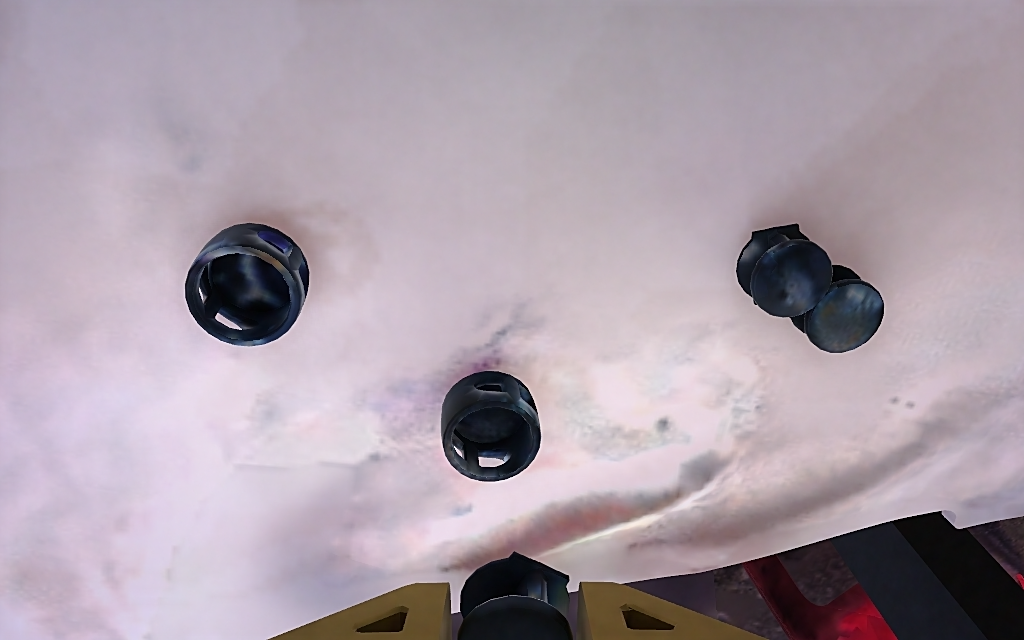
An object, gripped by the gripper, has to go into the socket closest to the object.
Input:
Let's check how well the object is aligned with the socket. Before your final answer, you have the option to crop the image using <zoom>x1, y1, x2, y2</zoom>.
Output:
<zoom>290, 200, 730, 640</zoom>
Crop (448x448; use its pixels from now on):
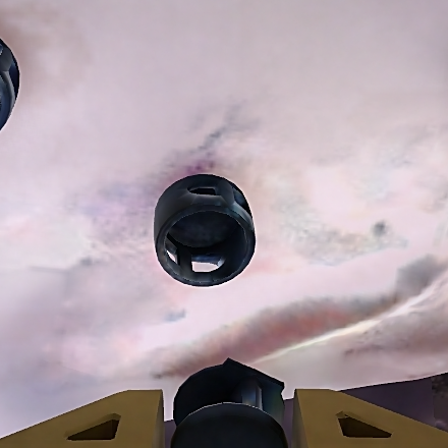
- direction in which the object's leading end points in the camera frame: [0.00, -0.41, 0.91]
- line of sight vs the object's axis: 43.9 deg

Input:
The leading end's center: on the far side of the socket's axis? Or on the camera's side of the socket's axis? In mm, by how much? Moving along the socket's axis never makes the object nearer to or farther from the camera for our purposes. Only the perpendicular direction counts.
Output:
camera's side, 2 mm

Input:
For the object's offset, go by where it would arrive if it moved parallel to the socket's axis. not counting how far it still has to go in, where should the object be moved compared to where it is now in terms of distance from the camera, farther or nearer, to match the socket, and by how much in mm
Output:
farther, 2 mm
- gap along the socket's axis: 35 mm
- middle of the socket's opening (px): (206, 247)
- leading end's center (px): (228, 406)
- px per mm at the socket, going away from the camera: 5.2
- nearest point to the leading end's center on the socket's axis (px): (228, 417)
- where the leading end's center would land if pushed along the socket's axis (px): (206, 238)
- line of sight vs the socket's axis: 34.8 deg

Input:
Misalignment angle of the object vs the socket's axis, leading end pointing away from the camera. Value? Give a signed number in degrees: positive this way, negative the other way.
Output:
+2.1

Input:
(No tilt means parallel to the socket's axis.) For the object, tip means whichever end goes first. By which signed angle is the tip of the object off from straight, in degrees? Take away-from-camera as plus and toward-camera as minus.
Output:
+2.1°

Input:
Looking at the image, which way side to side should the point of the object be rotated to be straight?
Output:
Left

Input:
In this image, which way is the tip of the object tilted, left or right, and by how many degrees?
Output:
Right, 5.2 degrees
